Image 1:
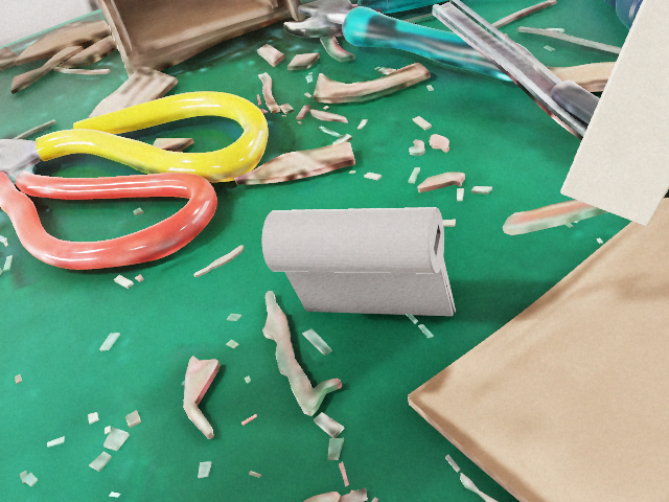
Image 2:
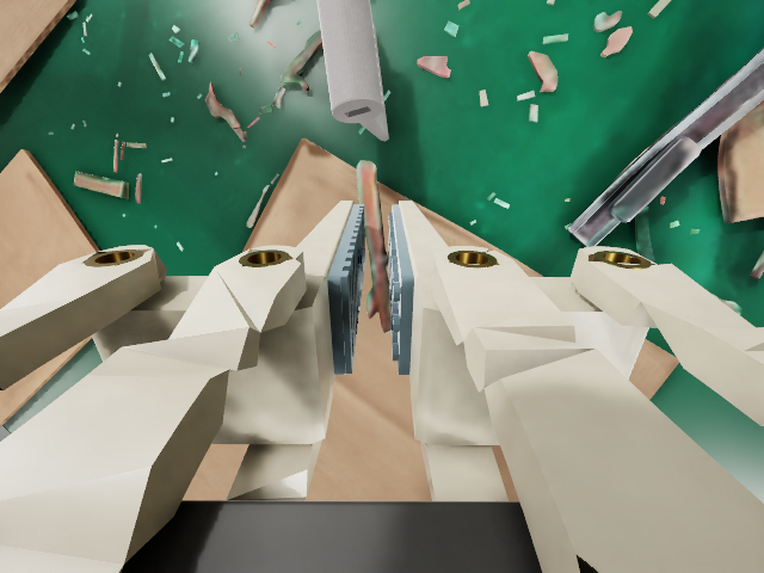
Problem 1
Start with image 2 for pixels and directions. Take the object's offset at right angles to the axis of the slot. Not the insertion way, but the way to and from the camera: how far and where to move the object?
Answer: 3.8 mm farther from the camera

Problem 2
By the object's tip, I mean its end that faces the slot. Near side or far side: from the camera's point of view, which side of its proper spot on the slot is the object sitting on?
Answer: Near side

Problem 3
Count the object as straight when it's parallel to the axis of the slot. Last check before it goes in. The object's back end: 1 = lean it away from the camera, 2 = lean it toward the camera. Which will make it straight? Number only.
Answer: 1

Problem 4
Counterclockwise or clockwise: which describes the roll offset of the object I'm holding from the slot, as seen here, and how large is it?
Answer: Clockwise, 9.4°.

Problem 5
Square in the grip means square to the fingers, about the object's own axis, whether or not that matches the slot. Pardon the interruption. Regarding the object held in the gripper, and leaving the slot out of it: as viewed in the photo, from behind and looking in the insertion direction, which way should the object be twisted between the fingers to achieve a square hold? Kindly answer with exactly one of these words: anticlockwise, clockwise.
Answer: clockwise
